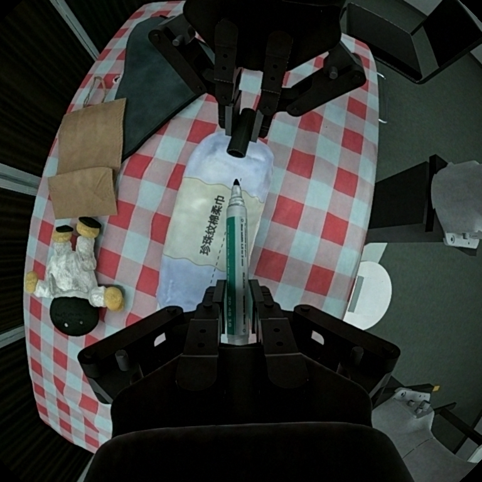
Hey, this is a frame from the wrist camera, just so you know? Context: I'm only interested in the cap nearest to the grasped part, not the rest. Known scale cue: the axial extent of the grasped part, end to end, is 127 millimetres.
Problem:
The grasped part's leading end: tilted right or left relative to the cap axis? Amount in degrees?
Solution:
Left, 14.0 degrees
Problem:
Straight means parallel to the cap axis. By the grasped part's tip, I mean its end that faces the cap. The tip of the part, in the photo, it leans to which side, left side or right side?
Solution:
left
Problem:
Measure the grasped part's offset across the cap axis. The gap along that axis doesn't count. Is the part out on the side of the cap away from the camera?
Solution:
Yes
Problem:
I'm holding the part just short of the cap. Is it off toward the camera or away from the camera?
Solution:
It's off away from the camera.
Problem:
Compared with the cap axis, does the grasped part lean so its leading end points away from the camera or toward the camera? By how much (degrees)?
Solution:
Away, 15.7 degrees
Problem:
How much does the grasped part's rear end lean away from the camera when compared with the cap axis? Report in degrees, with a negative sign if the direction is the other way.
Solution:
-15.7
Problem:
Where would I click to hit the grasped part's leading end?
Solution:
(236, 179)
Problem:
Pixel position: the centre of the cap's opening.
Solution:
(235, 153)
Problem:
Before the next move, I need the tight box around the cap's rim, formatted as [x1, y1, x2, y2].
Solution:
[228, 150, 243, 157]
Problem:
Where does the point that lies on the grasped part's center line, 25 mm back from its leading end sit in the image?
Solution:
(236, 207)
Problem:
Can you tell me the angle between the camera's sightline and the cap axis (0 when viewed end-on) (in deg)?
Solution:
67.9 degrees
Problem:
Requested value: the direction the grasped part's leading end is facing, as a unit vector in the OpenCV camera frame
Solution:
[-0.02, -0.97, 0.25]
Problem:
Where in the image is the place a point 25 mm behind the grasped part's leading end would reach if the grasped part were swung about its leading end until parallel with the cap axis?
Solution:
(227, 208)
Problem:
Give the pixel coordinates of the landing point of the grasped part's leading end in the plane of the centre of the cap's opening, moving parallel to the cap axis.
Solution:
(242, 157)
